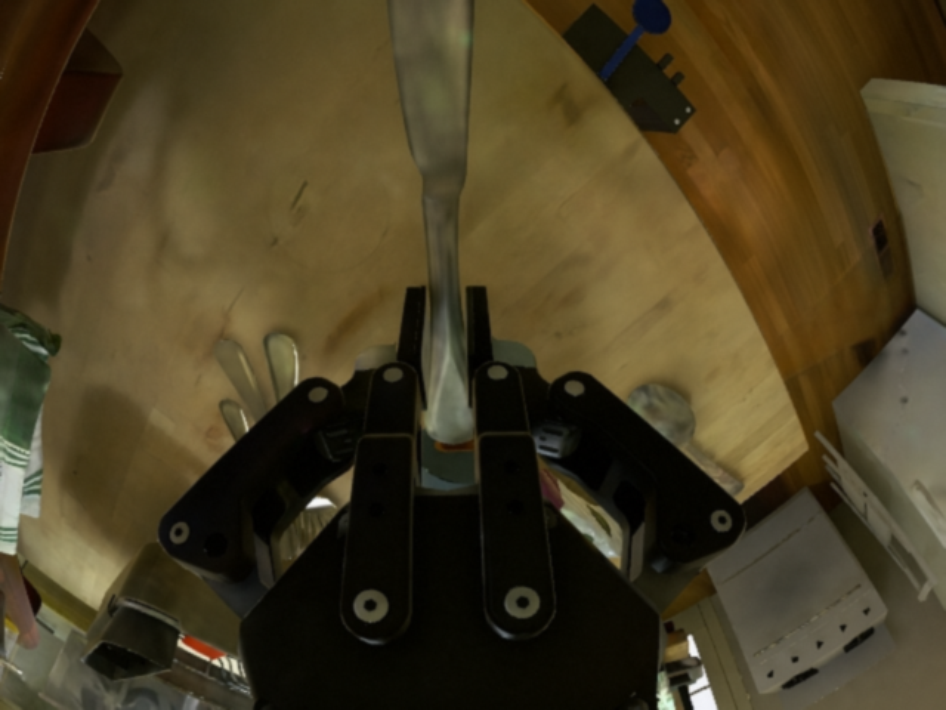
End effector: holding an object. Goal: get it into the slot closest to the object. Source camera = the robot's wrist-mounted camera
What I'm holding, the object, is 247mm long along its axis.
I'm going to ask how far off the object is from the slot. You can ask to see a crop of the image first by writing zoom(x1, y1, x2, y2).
zoom(300, 320, 600, 620)
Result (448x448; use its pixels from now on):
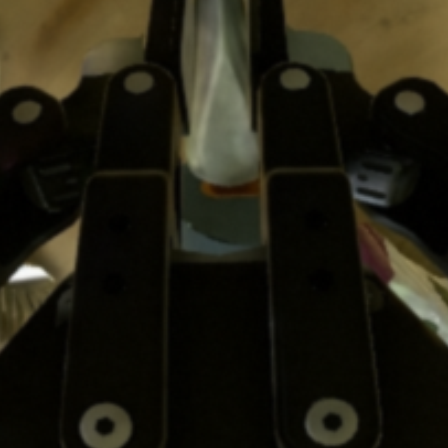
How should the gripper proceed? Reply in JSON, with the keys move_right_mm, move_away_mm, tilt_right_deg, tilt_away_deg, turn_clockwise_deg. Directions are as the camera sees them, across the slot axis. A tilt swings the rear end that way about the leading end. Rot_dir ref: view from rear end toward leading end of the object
{"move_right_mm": 6.8, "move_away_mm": 12.0, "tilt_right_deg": 1, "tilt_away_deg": 12, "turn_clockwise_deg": 0}
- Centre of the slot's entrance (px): (252, 185)
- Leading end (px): (231, 183)
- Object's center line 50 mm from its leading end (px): (222, 65)
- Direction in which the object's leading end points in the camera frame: [0.01, 0.75, 0.67]
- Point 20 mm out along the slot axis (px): (251, 139)
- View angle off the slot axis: 48°
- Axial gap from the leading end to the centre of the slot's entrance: 12.2 mm
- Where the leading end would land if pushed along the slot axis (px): (232, 210)
